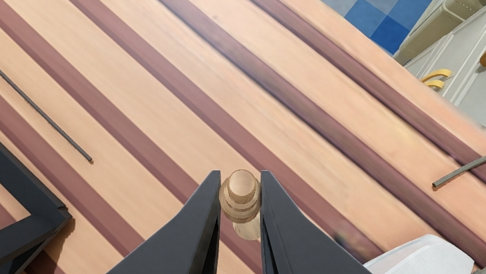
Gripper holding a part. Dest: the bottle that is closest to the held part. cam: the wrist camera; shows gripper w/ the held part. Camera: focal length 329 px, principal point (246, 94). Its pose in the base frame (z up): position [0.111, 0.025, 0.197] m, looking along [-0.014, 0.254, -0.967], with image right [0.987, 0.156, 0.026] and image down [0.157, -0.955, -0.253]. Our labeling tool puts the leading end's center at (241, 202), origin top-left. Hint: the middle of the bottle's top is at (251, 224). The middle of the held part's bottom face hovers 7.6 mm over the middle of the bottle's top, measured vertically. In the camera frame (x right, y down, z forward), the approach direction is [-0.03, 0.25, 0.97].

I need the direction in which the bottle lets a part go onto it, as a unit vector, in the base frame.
[0.00, 0.00, -1.00]
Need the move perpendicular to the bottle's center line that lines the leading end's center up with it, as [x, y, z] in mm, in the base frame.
[5.2, -7.5, 0.0]
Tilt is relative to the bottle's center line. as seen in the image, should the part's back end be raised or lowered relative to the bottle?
it should be lowered.
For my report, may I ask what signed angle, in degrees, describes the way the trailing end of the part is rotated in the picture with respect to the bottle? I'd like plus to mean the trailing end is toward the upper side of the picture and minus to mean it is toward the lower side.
+13°
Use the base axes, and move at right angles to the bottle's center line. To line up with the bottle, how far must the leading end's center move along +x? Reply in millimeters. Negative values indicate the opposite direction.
5.2
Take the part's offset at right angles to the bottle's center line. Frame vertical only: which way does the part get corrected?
Toward the bottom
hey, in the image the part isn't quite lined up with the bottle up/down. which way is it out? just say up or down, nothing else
up
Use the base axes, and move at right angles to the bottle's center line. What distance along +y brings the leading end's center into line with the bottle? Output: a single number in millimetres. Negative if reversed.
-7.5
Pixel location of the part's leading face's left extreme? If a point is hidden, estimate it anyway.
(220, 202)
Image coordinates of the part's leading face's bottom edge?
(240, 223)
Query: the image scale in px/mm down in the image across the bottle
2.9
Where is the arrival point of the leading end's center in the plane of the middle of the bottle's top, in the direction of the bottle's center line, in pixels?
(240, 200)
